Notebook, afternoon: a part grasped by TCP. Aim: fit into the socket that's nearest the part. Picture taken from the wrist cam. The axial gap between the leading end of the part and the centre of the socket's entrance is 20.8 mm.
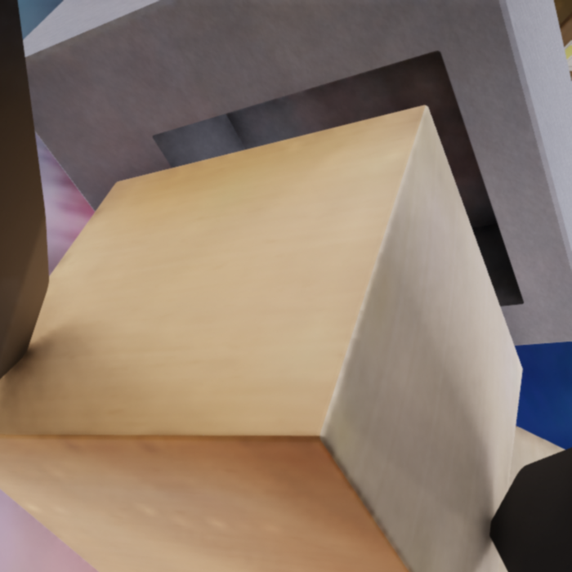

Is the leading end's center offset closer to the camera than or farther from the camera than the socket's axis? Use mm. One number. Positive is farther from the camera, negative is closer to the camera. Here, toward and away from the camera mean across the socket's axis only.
-4.7
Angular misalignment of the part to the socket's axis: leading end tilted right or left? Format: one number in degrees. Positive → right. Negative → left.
0.9
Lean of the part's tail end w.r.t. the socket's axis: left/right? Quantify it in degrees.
0.9° left
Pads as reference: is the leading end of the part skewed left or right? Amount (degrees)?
4.4° right
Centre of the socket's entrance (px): (339, 220)
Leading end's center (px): (321, 275)
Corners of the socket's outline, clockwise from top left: (151, 135), (439, 49), (524, 303), (275, 329)
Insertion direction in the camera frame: [0.30, -0.72, 0.62]
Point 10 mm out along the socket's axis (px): (327, 252)
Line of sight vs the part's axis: 47.6°
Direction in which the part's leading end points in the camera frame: [0.32, -0.72, 0.61]
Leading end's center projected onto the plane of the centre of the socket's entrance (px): (346, 204)
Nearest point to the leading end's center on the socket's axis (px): (314, 290)
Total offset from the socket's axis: 4.7 mm
